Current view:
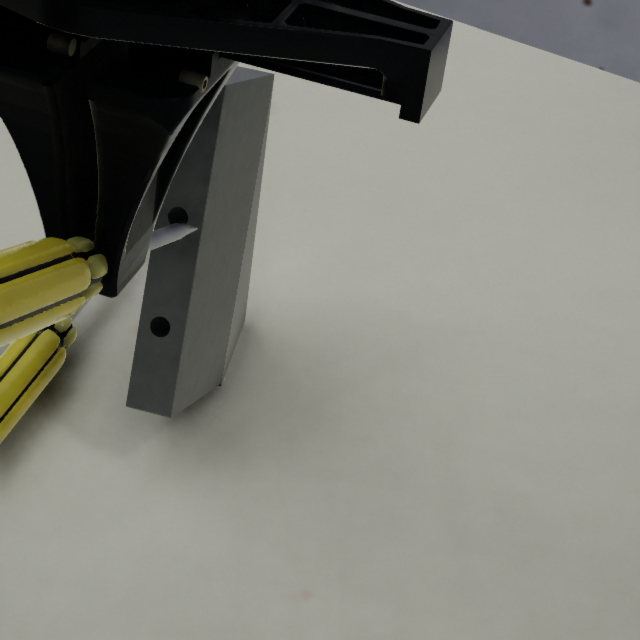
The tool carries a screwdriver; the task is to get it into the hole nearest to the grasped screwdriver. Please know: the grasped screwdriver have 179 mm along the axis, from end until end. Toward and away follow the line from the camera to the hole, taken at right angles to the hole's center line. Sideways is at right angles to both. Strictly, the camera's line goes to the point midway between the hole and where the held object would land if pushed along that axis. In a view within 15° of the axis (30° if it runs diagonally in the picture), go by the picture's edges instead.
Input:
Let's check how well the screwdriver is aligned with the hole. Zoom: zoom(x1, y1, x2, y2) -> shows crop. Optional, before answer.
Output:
zoom(130, 170, 250, 290)
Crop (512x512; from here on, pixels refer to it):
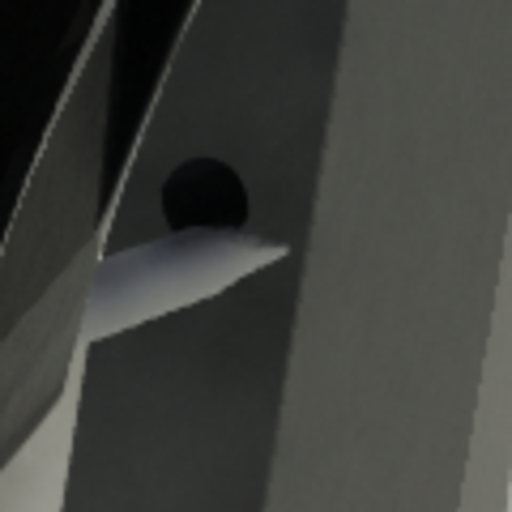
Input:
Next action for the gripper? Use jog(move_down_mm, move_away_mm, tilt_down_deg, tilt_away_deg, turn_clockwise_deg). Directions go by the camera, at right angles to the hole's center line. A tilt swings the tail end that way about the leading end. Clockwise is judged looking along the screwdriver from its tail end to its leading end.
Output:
jog(-4.0, 5.7, 1, 1, 0)
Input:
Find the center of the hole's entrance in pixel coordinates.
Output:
(205, 202)
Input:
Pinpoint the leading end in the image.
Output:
(254, 241)
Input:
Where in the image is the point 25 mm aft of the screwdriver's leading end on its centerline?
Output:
(139, 284)
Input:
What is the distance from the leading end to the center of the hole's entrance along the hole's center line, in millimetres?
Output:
8.8 mm
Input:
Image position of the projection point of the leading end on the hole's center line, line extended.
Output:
(164, 218)
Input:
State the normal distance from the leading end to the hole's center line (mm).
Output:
6.9 mm
